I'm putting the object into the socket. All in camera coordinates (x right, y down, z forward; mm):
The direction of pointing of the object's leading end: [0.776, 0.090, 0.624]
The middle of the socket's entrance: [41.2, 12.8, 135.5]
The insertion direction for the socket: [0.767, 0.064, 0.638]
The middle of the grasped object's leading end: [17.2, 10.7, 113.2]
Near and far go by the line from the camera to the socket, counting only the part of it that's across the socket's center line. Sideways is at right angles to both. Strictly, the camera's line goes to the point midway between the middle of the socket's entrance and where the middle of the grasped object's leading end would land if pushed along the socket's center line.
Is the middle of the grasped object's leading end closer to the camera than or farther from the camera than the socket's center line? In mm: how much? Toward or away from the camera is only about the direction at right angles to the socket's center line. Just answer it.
closer, 1.8 mm

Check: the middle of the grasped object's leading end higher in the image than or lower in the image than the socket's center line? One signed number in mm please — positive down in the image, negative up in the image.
0.1

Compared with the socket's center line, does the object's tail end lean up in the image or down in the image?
up

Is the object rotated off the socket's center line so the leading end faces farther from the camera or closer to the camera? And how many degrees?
closer, 1 deg
